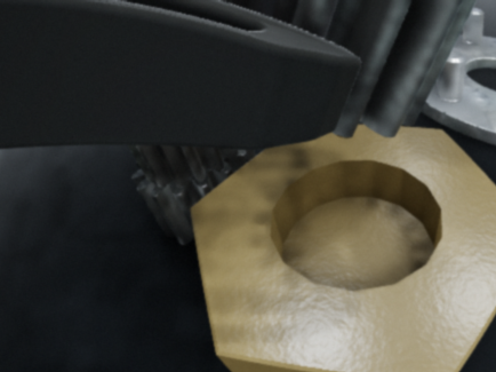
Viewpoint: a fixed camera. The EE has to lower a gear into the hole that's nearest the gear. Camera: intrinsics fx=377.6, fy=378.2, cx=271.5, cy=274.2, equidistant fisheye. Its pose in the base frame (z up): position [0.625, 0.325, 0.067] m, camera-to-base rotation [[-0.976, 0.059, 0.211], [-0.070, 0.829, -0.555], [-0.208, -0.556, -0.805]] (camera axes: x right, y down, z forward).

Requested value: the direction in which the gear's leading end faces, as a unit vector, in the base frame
[0.43, 0.08, -0.90]
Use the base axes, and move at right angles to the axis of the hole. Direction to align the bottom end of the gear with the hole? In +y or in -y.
-y
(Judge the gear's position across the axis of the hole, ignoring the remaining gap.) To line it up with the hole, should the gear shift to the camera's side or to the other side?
the other side
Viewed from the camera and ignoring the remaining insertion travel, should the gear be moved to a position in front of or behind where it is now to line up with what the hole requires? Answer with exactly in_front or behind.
behind
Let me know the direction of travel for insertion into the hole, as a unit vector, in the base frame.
[0.00, 0.00, -1.00]
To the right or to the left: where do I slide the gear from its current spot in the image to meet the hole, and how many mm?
To the right, 7.8 mm
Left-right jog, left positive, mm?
-7.8 mm
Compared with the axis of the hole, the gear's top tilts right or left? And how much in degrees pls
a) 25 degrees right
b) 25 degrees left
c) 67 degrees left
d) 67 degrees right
a
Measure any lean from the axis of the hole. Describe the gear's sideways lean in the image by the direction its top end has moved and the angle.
Right, 25°
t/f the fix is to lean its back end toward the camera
true
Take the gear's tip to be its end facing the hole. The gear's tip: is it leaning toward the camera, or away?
toward
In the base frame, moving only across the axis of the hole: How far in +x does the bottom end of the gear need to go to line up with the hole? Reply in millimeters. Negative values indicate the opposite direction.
-7.6
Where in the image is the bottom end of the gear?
(298, 70)
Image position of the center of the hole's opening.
(355, 215)
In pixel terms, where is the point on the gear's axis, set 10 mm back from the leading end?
(315, 16)
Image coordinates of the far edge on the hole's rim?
(347, 160)
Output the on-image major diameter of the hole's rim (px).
173
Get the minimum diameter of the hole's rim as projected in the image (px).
129
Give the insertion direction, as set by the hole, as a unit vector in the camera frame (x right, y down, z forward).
[0.21, 0.56, 0.80]
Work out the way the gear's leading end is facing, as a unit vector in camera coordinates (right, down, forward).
[-0.23, 0.59, 0.77]
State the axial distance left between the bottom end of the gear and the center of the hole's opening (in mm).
43.3
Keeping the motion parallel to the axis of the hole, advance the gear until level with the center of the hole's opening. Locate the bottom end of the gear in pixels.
(326, 233)
